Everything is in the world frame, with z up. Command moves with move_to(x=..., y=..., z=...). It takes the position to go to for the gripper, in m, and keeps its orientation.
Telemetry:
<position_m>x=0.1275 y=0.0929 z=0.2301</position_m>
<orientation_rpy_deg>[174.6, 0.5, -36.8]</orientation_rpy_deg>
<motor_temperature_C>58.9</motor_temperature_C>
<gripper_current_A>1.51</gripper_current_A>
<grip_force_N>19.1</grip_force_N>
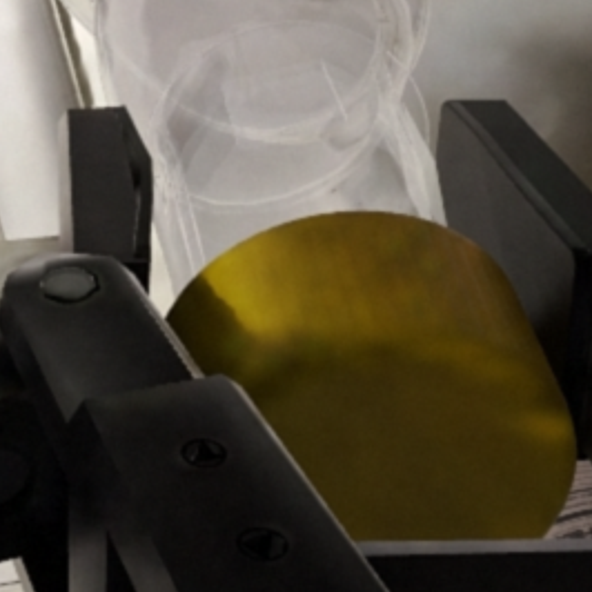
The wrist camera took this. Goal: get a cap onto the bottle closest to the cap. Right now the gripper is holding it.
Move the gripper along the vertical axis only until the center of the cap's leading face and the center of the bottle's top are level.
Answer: move_to(x=0.1275, y=0.0929, z=0.2106)
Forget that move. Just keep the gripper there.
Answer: move_to(x=0.1275, y=0.0929, z=0.2301)
